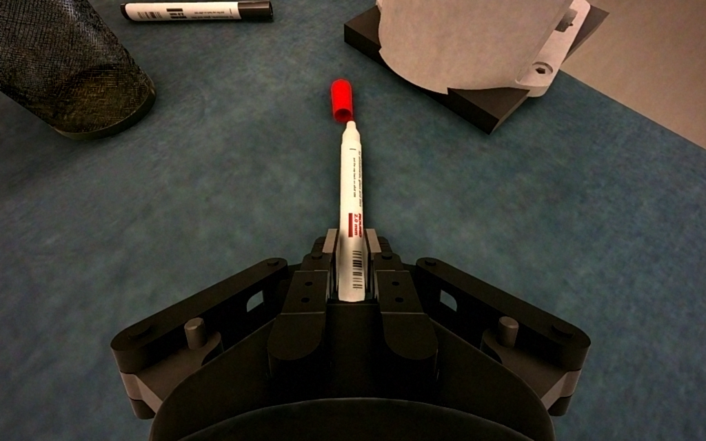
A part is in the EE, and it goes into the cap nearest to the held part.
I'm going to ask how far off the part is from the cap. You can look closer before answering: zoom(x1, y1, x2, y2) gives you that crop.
zoom(310, 50, 410, 150)
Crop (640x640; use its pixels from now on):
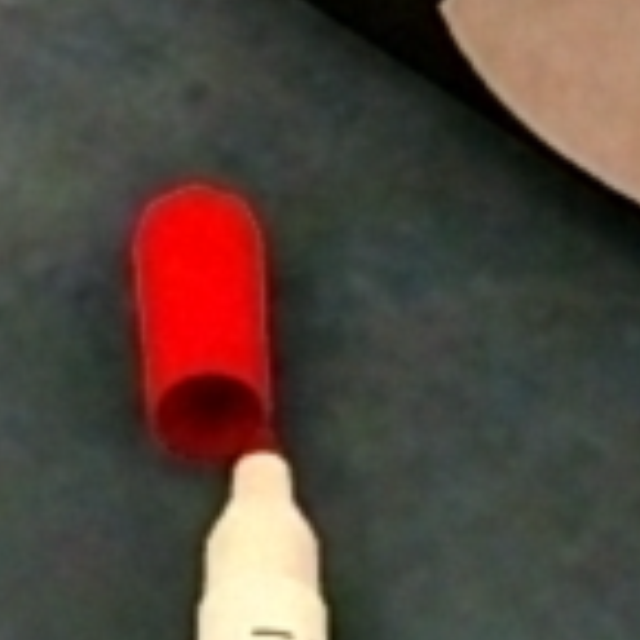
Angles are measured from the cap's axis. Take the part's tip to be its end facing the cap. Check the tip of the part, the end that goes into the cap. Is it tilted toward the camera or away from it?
Toward the camera
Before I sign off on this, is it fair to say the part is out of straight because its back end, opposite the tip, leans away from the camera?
Yes
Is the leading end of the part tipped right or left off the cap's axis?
right
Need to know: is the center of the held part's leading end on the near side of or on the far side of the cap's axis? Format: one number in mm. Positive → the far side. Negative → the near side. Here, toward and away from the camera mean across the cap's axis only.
-7.6
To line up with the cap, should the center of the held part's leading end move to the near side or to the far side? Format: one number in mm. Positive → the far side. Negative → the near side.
7.6
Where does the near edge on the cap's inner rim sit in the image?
(206, 374)
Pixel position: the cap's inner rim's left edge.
(157, 421)
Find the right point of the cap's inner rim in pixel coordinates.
(262, 412)
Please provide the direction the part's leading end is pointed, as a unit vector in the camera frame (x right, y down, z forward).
[-0.01, -0.93, 0.36]
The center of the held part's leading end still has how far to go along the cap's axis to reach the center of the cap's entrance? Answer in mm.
11.2 mm
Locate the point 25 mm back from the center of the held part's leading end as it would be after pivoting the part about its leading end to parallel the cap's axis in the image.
(276, 596)
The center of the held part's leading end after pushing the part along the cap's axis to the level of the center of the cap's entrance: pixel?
(255, 365)
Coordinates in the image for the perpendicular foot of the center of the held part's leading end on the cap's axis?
(215, 483)
